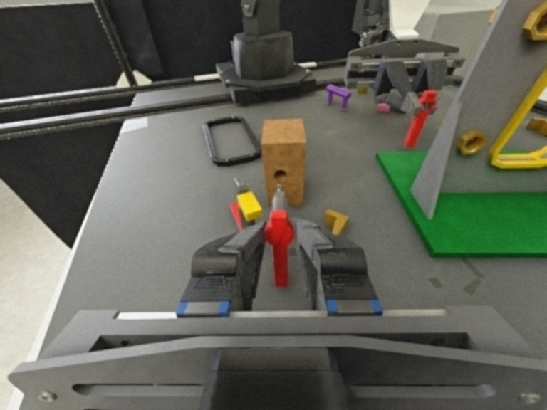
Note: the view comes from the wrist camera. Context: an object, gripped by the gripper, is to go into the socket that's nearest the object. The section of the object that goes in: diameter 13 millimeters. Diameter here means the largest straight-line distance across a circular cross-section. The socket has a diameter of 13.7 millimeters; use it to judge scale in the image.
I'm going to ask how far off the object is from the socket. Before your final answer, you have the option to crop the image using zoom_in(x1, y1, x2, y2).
zoom_in(230, 140, 330, 240)
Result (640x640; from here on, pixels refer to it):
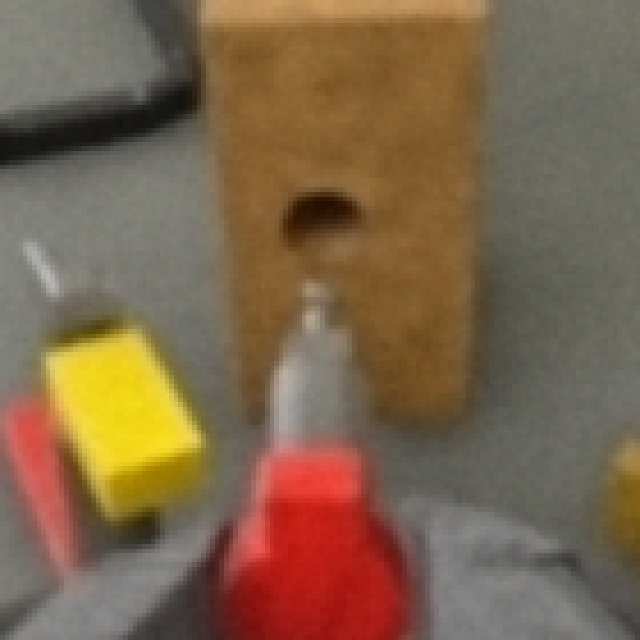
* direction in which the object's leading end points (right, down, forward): [0.03, -0.52, 0.85]
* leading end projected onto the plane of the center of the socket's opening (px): (320, 237)
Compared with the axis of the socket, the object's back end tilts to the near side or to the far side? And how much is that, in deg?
12.2° to the near side
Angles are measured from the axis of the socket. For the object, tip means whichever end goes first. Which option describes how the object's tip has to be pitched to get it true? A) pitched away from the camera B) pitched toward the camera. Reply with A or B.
B
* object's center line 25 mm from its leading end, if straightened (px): (320, 420)
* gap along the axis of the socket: 17 mm
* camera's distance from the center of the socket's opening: 23.5 cm
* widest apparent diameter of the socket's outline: 87 px
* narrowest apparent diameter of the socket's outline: 70 px
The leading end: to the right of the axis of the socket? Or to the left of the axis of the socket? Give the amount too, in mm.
0 mm
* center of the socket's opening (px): (323, 227)
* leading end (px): (320, 305)
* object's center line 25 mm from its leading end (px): (319, 389)
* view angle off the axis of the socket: 36.1°
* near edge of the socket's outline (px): (324, 190)
